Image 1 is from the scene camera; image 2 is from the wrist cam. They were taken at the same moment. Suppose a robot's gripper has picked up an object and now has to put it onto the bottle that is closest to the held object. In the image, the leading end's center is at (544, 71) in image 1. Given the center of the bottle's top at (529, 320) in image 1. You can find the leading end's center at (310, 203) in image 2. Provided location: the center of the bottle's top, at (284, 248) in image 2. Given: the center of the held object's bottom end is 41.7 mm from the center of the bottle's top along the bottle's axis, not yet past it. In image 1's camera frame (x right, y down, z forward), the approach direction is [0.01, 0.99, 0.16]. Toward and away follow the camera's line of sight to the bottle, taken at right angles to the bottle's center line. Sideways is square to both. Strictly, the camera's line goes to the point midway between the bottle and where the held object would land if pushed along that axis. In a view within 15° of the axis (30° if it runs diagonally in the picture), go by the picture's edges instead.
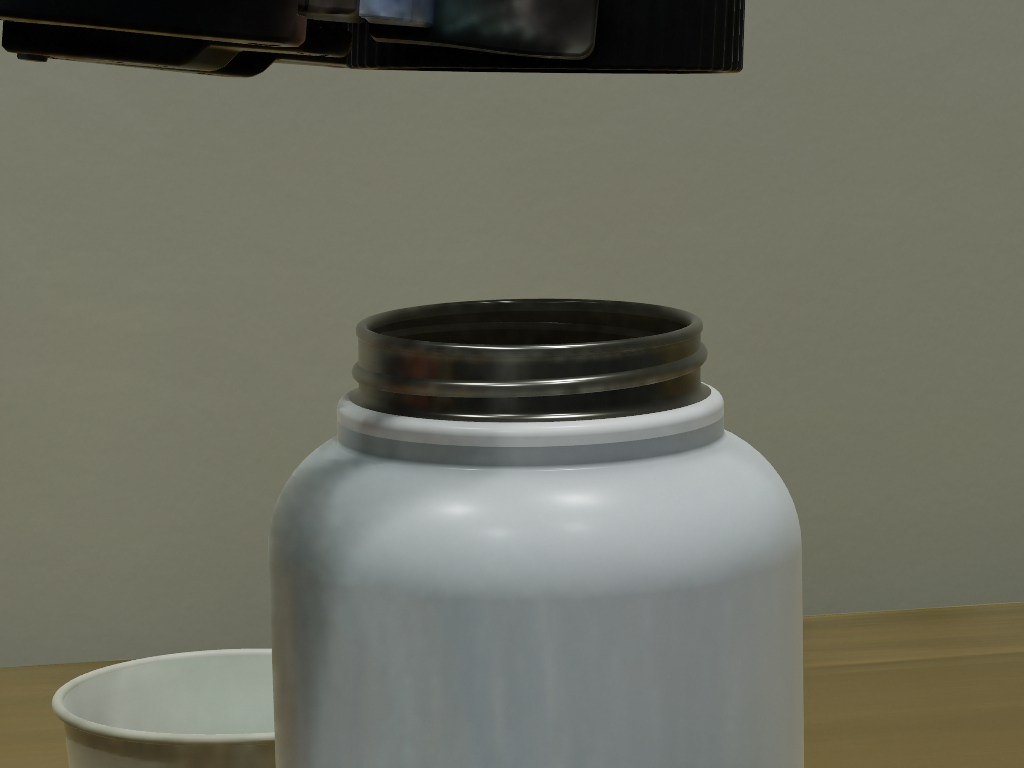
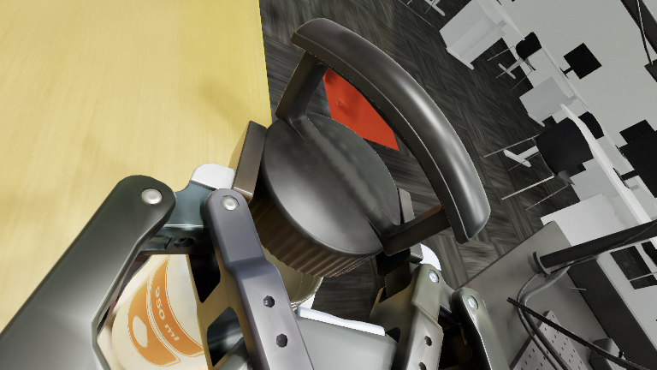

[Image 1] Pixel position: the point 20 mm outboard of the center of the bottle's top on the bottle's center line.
(527, 204)
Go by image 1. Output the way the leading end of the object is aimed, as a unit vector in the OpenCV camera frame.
[-0.01, 1.00, 0.07]
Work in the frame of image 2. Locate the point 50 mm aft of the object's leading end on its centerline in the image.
(382, 135)
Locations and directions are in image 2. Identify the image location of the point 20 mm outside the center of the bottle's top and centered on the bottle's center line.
(304, 235)
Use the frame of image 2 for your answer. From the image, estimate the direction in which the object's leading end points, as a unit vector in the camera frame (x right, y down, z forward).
[-0.54, 0.51, 0.67]
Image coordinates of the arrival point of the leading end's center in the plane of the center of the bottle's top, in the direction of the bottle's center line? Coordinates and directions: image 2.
(265, 237)
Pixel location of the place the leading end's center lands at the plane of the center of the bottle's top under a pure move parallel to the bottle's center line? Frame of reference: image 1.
(547, 311)
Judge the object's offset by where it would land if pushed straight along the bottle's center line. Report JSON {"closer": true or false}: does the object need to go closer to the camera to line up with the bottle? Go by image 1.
{"closer": true}
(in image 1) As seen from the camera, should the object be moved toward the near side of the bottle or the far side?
near
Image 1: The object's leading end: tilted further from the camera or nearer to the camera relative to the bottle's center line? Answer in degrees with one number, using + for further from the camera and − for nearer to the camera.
-5
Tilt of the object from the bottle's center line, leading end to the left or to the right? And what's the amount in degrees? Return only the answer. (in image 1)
Left, 1°
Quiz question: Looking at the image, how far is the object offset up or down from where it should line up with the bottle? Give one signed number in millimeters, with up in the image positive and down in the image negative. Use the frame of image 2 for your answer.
+10.7 mm
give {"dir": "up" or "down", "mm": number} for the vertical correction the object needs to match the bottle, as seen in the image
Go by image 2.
{"dir": "down", "mm": 10.7}
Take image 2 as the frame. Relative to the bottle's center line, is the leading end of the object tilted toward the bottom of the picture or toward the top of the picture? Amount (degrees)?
Down, 4°
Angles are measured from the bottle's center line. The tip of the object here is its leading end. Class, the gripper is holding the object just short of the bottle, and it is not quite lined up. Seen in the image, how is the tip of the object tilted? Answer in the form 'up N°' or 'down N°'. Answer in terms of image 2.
down 4°
